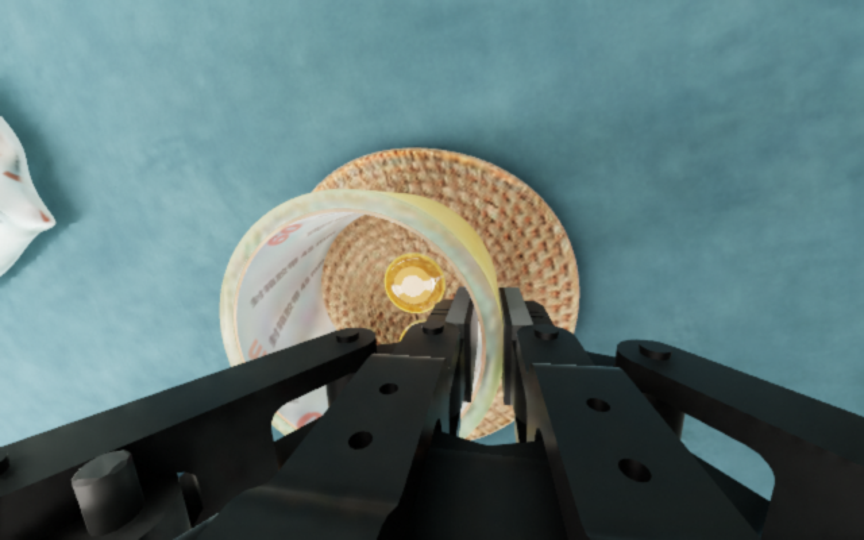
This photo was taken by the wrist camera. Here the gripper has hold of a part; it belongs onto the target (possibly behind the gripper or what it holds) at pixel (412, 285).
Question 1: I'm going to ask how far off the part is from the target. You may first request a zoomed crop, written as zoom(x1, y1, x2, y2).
zoom(310, 170, 570, 430)
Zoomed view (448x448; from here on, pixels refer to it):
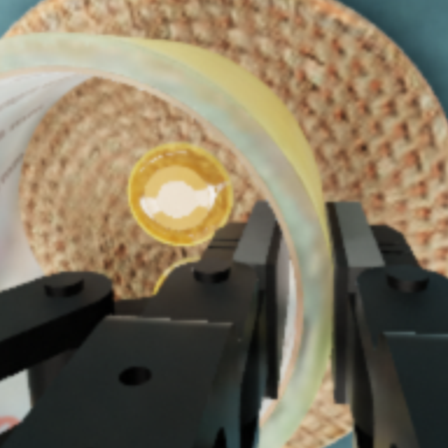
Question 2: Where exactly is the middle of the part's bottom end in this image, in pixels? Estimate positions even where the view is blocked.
(153, 210)
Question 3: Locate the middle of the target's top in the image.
(176, 198)
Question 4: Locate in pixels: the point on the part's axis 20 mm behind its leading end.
(129, 235)
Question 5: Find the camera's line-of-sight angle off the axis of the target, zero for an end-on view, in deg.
21 degrees
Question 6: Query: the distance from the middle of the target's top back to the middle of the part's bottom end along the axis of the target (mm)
6 mm
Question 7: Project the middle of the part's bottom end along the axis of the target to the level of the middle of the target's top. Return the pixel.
(159, 204)
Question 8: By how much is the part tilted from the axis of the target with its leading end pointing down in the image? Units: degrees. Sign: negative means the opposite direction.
0
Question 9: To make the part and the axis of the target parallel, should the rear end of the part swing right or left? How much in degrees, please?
0 degrees
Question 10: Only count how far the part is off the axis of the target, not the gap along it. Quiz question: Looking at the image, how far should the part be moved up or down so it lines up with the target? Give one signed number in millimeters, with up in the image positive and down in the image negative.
+2 mm
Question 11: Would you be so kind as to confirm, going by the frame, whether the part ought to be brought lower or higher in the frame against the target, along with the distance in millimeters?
Higher, 2 mm
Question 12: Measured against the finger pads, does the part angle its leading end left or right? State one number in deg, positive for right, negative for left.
-1
